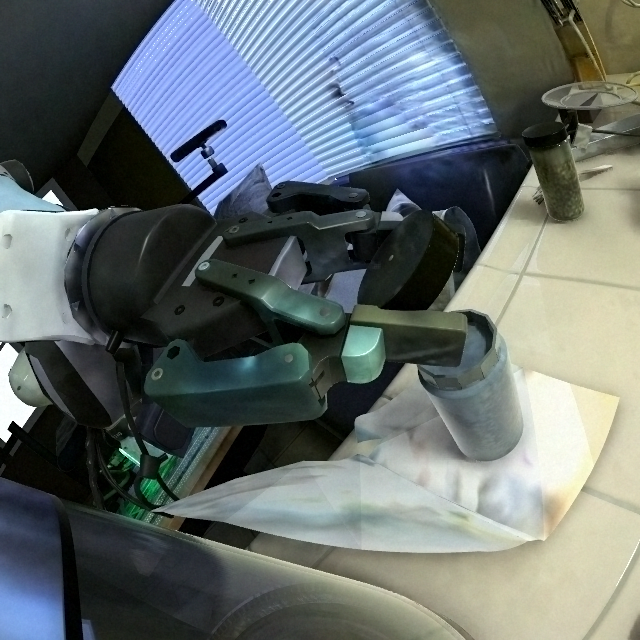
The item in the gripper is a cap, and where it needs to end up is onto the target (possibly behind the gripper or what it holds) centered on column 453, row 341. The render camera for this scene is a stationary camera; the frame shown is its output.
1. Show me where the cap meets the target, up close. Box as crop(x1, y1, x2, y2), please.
crop(350, 210, 570, 430)
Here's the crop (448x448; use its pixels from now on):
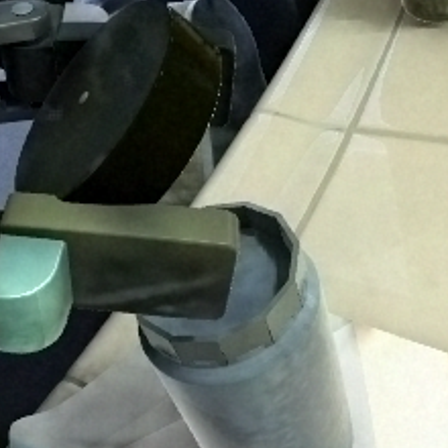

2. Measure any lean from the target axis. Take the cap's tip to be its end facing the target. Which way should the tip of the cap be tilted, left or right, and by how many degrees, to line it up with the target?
Left, 25.6 degrees

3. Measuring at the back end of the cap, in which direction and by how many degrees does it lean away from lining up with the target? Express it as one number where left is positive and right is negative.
+25.6°

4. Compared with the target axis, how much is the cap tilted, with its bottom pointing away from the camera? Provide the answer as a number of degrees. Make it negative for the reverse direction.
-5.1

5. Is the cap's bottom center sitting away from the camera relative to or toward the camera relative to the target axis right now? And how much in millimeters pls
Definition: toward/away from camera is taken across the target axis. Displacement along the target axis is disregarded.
3 mm away

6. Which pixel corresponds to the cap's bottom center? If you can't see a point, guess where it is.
(137, 135)

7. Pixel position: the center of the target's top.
(211, 266)

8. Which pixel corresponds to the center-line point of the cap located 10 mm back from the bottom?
(94, 105)

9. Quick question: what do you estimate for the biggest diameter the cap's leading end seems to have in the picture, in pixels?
243

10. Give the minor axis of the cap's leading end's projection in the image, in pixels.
101

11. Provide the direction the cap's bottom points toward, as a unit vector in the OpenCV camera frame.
[0.85, 0.48, 0.24]

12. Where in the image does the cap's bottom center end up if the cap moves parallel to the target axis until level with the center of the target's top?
(198, 262)
